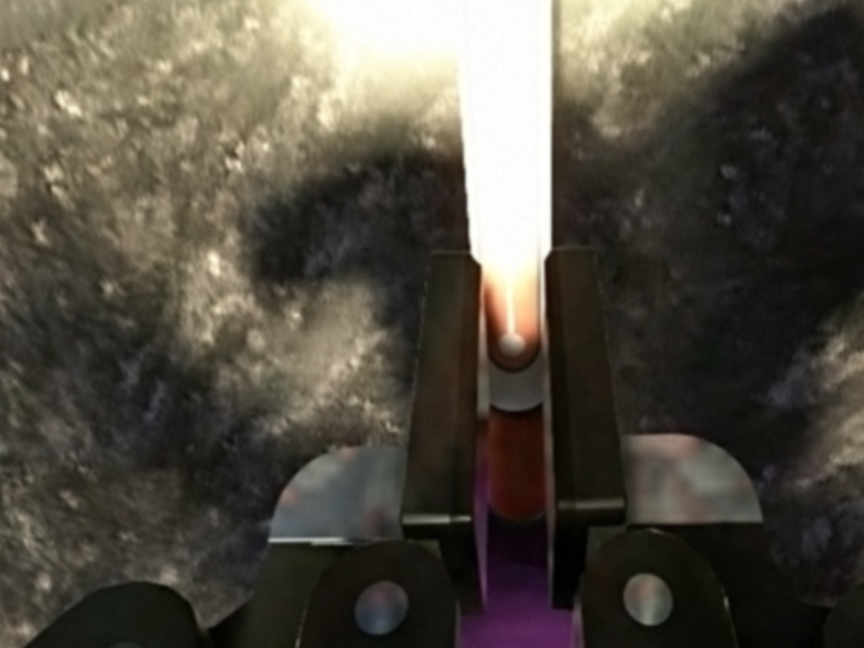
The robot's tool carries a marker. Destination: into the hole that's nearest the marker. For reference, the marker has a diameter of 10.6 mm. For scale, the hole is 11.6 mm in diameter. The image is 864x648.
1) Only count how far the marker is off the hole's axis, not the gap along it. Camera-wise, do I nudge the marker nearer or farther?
farther
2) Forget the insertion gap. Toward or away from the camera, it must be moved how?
Away from the camera
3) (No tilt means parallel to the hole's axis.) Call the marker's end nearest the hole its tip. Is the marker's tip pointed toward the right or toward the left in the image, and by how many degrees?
Toward the right, 11°
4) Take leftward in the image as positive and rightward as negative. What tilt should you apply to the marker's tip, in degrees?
11°
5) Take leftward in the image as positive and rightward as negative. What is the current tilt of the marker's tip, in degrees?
-11°
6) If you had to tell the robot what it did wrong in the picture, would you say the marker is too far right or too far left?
I'd say it's too far right.
